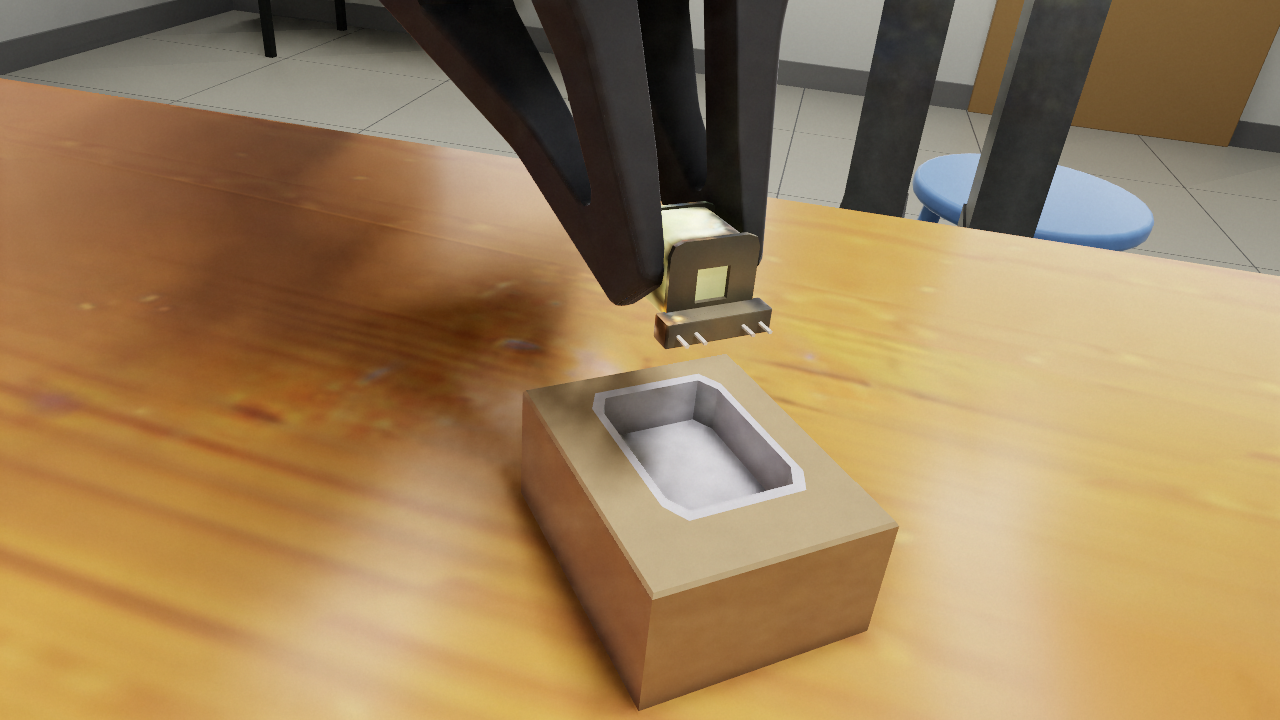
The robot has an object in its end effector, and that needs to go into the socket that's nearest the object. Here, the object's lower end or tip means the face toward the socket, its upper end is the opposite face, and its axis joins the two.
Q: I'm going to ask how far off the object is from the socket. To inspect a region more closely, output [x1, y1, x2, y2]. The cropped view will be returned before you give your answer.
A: [420, 200, 880, 660]
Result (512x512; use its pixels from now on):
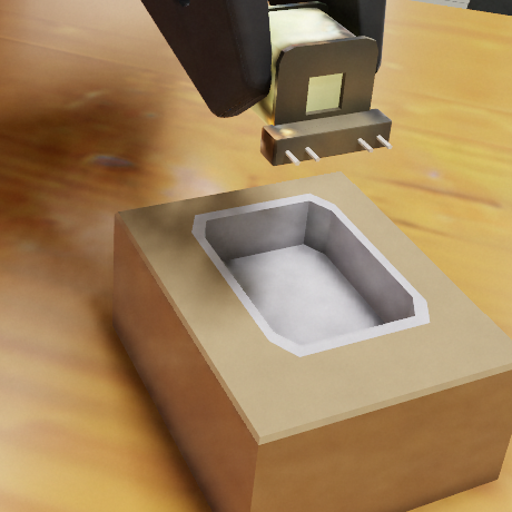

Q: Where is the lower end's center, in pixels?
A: (296,122)

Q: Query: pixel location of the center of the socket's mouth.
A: (305,265)

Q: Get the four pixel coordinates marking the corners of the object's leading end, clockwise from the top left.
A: (202,90), (308,75), (400,157), (282,178)

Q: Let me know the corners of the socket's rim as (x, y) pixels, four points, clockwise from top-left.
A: (194,222), (320,198), (427,312), (286,349)

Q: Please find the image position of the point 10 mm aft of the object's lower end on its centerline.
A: (303,53)

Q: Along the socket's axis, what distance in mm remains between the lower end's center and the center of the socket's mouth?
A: 23 mm

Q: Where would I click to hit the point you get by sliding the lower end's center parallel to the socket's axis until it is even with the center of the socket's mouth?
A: (279,258)

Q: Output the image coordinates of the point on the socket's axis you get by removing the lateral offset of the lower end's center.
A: (324,129)

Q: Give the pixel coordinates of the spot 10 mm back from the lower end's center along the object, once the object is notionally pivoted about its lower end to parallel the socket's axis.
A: (304,54)

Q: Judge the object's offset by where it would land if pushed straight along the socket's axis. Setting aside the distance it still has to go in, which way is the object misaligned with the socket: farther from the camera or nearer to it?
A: Farther

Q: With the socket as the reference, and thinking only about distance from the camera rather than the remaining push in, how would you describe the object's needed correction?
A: Closer to the camera

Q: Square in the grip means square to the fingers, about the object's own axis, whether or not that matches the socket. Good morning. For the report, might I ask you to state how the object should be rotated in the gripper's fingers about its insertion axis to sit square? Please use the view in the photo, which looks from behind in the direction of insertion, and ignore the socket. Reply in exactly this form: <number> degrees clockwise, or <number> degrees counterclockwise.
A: 2 degrees counterclockwise

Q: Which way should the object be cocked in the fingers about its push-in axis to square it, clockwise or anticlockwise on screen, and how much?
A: anticlockwise, 2°

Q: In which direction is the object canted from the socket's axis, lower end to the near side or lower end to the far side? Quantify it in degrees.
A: near side, 1°

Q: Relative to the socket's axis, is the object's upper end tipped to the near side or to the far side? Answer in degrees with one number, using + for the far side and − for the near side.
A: 1

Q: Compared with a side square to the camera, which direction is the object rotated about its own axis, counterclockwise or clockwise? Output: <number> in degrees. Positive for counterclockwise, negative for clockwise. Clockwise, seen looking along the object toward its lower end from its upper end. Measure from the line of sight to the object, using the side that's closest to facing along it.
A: 30
